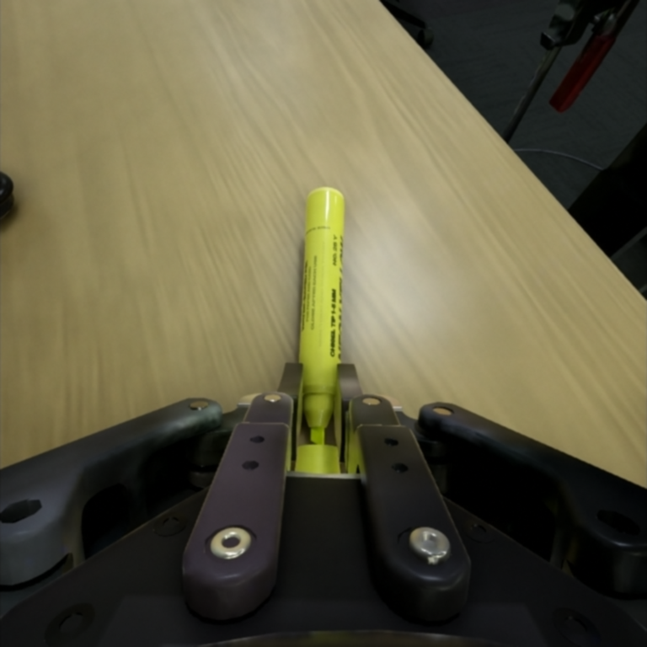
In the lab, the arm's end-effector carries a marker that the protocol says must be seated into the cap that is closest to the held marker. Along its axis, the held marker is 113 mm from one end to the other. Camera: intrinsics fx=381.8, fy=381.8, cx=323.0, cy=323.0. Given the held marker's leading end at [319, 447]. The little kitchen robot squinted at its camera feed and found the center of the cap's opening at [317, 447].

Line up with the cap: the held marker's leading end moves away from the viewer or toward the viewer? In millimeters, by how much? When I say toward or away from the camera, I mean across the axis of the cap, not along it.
Can't tell exactly from this view: probably between 13.0 mm toward and 2.0 mm toward. A closer look or another angle would help.

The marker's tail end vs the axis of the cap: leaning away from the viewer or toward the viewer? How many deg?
toward, 7°

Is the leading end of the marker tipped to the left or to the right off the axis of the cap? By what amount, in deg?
left, 1°

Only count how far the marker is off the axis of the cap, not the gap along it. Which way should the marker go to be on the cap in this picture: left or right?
left
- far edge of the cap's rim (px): [317, 450]
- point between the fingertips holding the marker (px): [318, 389]
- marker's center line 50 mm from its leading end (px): [323, 322]
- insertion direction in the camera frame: [-0.01, 0.89, -0.45]
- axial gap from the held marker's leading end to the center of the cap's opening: 0.8 mm
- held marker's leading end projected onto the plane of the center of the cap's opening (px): [319, 449]
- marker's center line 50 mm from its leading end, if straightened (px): [321, 328]
